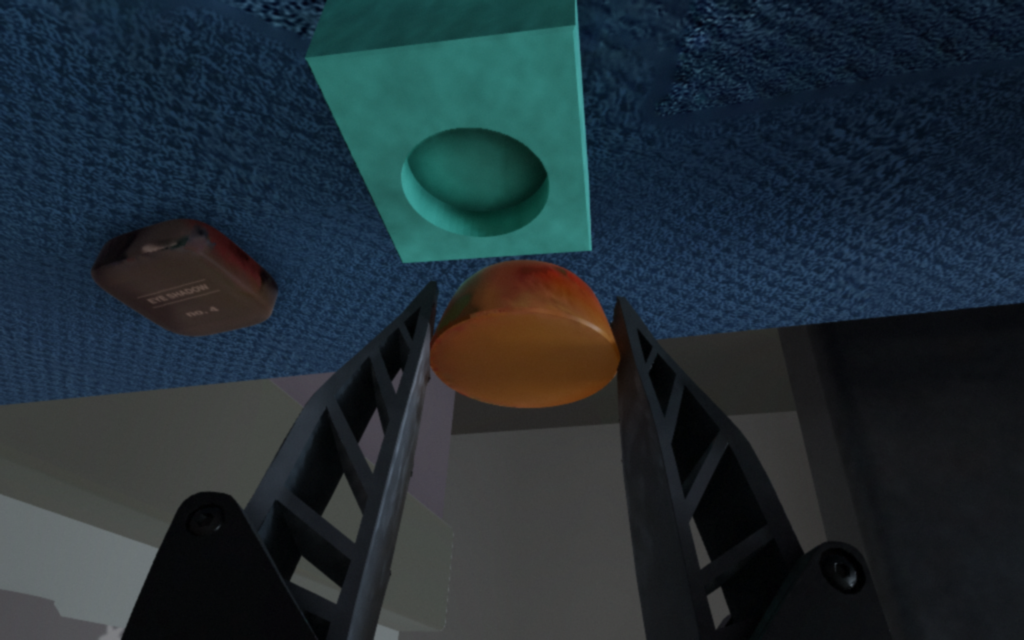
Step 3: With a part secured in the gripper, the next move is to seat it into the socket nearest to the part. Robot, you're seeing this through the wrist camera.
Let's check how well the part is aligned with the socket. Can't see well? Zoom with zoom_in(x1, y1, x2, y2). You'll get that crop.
zoom_in(290, 0, 710, 420)
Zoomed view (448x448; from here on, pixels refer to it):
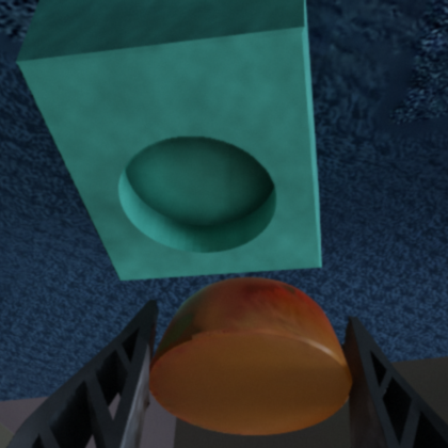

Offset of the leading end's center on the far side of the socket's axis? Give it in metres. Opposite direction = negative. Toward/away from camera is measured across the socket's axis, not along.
-0.003

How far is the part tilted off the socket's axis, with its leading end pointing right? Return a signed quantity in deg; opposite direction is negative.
0

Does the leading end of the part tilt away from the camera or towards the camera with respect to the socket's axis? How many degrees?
1 degree away

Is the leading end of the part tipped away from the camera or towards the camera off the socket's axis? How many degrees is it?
1 degree away

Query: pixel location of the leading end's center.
[251, 321]

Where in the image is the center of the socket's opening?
[197, 200]

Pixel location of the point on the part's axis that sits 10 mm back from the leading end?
[249, 361]

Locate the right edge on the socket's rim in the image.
[276, 206]

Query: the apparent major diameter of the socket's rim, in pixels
159

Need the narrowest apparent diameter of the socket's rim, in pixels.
115

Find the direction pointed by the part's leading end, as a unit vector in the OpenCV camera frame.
[0.04, -0.82, 0.57]

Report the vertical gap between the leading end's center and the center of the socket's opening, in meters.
0.037

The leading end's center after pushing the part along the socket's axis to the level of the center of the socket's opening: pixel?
[255, 196]

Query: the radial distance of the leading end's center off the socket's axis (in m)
0.014
